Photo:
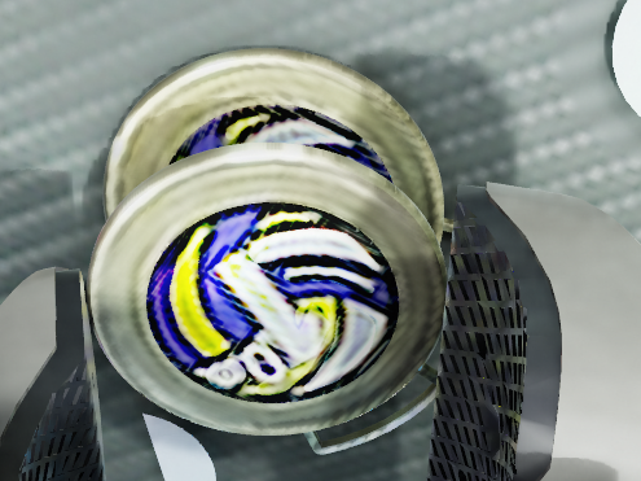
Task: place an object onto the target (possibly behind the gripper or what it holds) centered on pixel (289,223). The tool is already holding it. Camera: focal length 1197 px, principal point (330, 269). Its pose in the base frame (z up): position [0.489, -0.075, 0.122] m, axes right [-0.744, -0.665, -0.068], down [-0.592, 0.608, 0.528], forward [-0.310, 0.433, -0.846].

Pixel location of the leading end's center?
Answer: (280, 308)
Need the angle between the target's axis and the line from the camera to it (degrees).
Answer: 30.3°
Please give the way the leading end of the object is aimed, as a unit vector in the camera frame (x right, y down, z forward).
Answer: [-0.03, -0.59, 0.81]
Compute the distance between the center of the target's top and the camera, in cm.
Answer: 13.9 cm
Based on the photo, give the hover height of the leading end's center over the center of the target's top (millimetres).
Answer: 10 mm
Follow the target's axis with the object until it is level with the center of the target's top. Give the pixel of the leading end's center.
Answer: (289, 263)
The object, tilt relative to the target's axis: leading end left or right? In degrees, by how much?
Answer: left, 6.3°
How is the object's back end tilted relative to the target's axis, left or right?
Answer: right
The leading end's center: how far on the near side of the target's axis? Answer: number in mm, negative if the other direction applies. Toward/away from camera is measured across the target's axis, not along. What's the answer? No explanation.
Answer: -5
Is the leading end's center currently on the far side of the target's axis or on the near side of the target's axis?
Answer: far side
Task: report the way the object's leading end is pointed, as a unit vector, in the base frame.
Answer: [0.12, 0.01, -0.99]
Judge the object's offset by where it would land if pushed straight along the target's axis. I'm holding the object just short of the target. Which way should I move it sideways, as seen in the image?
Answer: Left.
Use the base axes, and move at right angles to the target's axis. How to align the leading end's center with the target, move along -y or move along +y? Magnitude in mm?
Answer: -y, 4 mm
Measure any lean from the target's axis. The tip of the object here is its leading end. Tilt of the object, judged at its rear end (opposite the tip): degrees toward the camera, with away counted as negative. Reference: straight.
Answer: -3.2°
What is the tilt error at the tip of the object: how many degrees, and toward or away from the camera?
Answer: 3.2° toward the camera
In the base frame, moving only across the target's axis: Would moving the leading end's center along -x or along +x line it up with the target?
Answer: +x
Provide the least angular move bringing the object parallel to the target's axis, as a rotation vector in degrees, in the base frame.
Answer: [-1, 7, 0]
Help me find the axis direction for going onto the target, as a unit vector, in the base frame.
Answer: [0.00, 0.00, -1.00]
